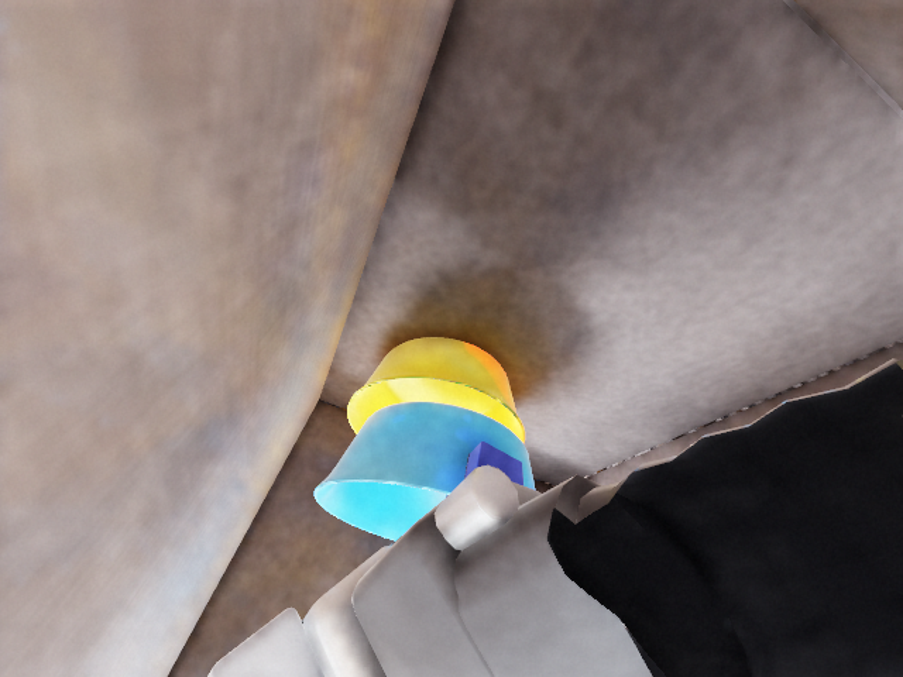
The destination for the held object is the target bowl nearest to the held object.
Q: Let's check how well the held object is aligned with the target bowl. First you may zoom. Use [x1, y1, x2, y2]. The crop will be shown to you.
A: [220, 180, 650, 610]
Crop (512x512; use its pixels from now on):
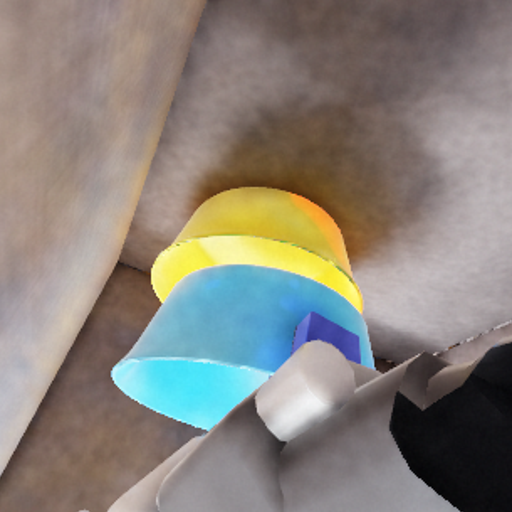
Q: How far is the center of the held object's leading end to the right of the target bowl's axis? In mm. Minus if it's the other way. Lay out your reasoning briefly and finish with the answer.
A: Leading end at (268, 313), target bowl at (254, 300)
Gap along the axis ≈ 13.9 mm
Pushed straight in, it lands at (271, 289)
Its miss has a component of 14.7 px right
Scale that way ≈ 1.84 px/mm
Offset = 14.7 / 1.84 = 8.0 mm
So: 8.0
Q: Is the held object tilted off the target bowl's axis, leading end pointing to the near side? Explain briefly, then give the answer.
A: Leading end at (268, 313)
30 mm back along its center line: (255, 376)
If it were straight, that would be at (258, 375)
The difference has a component of 1.5 px to the far side
At about 0.85 px/mm, that's 1.5 / 0.85 = 1.8 mm
Its tail end leans asin(1.8 / 30) = 3° that way, so its leading end points to the near side
So: Yes
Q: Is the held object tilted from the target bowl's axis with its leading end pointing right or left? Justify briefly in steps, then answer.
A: Leading end at (268, 313)
30 mm back along its center line: (255, 376)
If it were straight, that would be at (258, 375)
The difference has a component of 3.0 px left
At about 2.24 px/mm, that's 3.0 / 2.24 = 1.3 mm
Its tail end leans asin(1.3 / 30) = 2° that way, so its leading end points right
So: Right
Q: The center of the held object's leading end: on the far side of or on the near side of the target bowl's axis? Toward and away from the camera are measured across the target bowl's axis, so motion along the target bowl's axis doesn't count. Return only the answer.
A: Near side
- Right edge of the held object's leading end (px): (359, 333)
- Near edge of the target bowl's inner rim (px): (263, 237)
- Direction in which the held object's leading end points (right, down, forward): [0.18, -0.71, 0.68]
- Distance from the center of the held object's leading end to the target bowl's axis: 16.8 mm
